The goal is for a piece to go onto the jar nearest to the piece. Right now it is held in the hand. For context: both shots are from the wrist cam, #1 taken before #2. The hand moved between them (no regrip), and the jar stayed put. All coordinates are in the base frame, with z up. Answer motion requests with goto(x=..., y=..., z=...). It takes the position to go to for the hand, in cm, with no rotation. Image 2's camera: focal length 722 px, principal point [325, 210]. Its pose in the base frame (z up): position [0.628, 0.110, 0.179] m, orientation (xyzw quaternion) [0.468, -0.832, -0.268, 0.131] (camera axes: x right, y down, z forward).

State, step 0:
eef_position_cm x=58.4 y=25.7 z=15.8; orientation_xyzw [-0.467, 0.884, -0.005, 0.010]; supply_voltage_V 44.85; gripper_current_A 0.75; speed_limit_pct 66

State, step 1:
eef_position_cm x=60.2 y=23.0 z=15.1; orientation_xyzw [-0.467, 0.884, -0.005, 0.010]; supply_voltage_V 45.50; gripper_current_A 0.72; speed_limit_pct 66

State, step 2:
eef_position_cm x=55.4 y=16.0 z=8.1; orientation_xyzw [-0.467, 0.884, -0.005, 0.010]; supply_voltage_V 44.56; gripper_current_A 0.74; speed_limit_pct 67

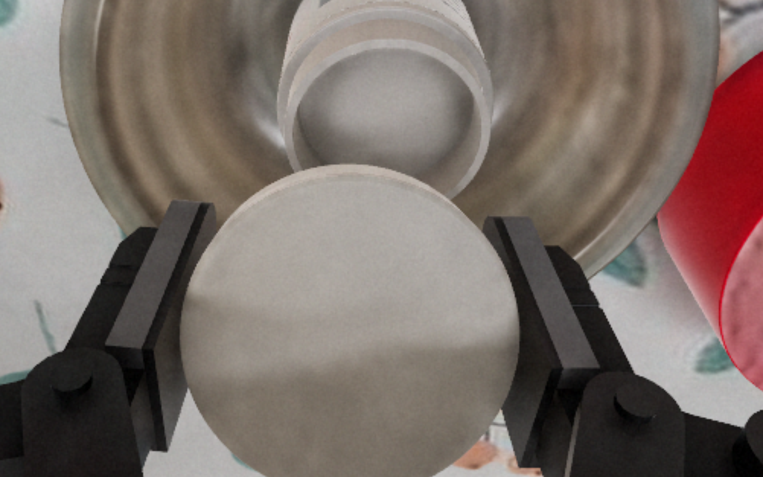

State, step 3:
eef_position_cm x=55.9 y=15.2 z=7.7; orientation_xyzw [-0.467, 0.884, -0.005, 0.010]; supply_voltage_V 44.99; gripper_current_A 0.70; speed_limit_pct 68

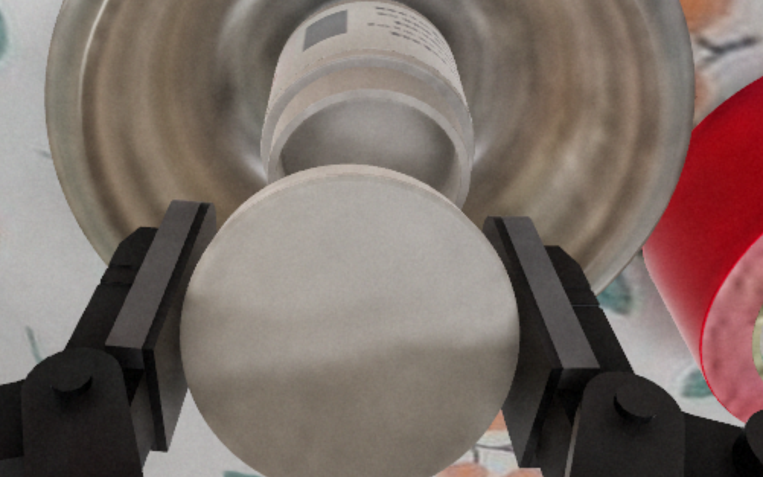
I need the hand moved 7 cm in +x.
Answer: goto(x=62.9, y=15.2, z=7.7)
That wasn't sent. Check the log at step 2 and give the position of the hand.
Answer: x=55.4 y=16.0 z=8.1
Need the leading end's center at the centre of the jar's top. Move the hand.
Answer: goto(x=55.7, y=14.8, z=3.6)
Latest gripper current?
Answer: 0.70 A
